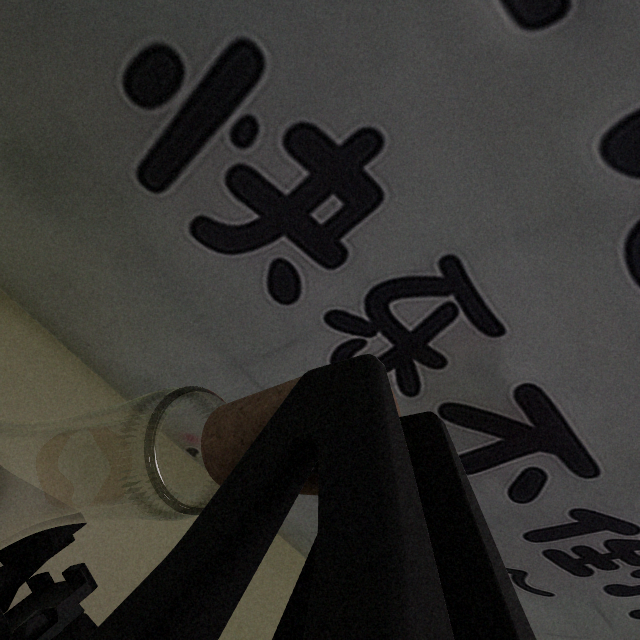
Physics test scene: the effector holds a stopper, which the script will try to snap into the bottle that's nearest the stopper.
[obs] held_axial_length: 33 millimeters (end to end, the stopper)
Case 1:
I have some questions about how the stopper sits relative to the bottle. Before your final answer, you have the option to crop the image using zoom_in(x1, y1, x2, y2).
zoom_in(90, 330, 310, 550)
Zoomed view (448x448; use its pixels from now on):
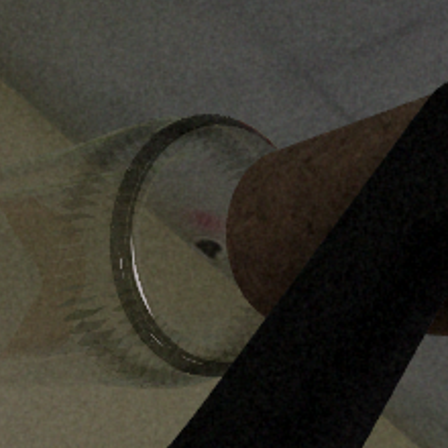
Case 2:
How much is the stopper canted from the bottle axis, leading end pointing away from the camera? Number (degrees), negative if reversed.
0.3
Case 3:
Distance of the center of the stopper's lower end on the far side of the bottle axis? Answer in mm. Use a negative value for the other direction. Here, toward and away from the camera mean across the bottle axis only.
-3.7
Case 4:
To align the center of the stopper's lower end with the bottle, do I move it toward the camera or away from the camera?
Away
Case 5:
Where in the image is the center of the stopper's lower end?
x=287, y=236
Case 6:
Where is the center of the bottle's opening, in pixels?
x=228, y=239
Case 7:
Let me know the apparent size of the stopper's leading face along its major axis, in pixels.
176 px
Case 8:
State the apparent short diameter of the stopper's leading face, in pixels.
128 px
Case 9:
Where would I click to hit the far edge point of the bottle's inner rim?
x=302, y=228
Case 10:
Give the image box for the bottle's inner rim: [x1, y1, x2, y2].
[142, 138, 301, 345]
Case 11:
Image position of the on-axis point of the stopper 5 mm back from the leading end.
x=323, y=231
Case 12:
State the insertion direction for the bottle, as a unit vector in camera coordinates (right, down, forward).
[-0.78, 0.24, 0.57]
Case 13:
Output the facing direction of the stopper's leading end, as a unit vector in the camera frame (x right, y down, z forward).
[-0.78, 0.24, 0.58]
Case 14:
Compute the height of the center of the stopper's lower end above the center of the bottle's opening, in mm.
13.1 mm
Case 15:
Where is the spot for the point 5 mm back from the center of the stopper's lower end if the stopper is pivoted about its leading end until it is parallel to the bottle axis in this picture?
x=323, y=231
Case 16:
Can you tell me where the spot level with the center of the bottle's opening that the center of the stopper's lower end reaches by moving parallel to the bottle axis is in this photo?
x=201, y=250
